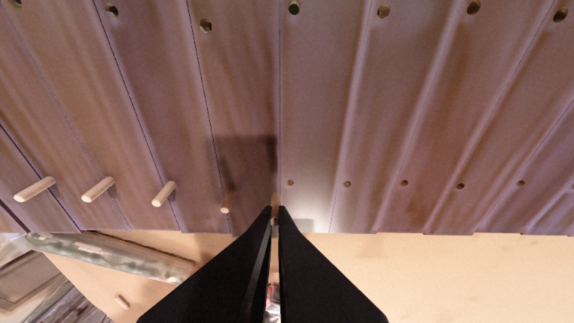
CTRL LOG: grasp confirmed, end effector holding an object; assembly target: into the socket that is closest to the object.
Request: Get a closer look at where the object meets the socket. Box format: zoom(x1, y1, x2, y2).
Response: zoom(240, 140, 340, 240)
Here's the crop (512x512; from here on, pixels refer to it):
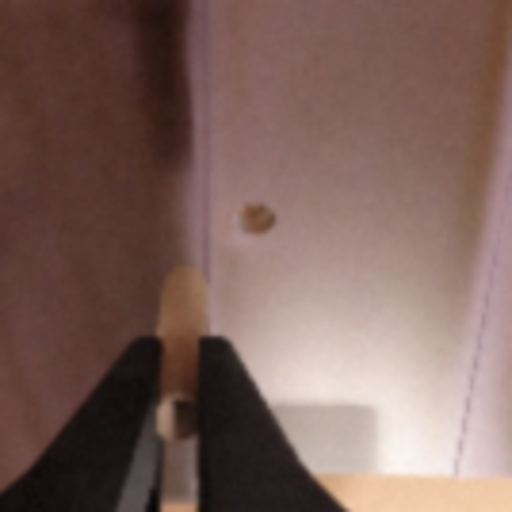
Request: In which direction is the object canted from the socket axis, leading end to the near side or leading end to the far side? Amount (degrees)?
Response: far side, 14.7 deg
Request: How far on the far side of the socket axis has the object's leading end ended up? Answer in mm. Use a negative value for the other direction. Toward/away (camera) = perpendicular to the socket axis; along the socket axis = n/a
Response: +3.3
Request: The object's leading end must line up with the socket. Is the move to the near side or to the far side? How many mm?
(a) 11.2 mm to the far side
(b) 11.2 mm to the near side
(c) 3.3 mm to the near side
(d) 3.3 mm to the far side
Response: c
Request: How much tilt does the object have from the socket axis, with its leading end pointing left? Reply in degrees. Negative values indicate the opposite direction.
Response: +1.1
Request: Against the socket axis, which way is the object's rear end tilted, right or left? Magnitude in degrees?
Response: right, 1.1 deg
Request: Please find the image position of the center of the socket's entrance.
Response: (254, 218)
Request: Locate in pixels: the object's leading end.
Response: (186, 284)
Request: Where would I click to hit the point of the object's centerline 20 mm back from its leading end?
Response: (181, 367)
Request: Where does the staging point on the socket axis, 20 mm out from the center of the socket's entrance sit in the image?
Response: (256, 323)
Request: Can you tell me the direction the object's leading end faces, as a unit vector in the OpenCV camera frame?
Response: [-0.02, -0.28, 0.96]
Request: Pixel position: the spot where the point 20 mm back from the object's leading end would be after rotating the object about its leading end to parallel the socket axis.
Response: (177, 404)
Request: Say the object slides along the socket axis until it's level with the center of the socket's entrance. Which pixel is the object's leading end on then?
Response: (189, 236)
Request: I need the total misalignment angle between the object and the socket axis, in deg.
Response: 14.7 deg
